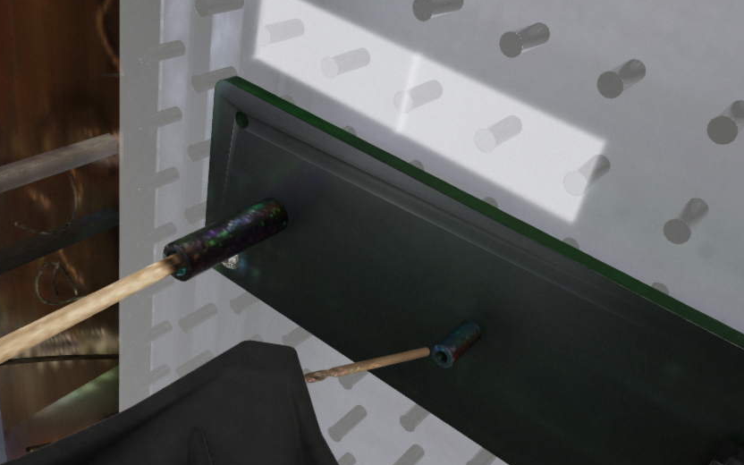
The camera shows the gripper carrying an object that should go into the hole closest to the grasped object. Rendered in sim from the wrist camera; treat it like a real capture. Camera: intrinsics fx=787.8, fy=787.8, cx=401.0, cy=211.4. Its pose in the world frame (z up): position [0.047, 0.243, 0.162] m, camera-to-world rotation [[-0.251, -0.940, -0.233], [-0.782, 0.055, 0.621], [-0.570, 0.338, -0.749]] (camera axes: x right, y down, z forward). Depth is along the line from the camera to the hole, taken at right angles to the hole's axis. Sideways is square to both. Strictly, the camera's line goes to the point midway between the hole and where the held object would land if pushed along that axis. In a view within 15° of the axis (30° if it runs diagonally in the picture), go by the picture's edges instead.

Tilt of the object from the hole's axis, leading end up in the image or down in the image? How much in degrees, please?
19° down
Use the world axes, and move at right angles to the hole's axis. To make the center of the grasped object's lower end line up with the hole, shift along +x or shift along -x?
-x
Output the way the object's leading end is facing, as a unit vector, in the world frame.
[-0.31, -0.14, -0.94]
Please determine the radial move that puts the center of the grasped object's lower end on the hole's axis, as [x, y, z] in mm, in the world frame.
[-2.3, -2.7, 0.0]
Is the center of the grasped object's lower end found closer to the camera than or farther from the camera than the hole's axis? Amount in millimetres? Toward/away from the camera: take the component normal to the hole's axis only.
0.9 mm farther
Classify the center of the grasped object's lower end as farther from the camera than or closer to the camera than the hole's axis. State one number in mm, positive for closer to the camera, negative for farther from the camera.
-0.9
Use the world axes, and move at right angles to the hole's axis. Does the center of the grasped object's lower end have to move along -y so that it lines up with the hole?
Yes
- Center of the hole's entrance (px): (441, 356)
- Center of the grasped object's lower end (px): (427, 351)
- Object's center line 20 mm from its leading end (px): (367, 365)
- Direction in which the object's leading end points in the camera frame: [0.72, -0.04, 0.69]
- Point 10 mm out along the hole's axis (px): (419, 376)
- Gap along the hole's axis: 1.8 mm
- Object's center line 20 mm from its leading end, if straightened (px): (380, 391)
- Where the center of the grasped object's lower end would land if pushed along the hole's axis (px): (430, 348)
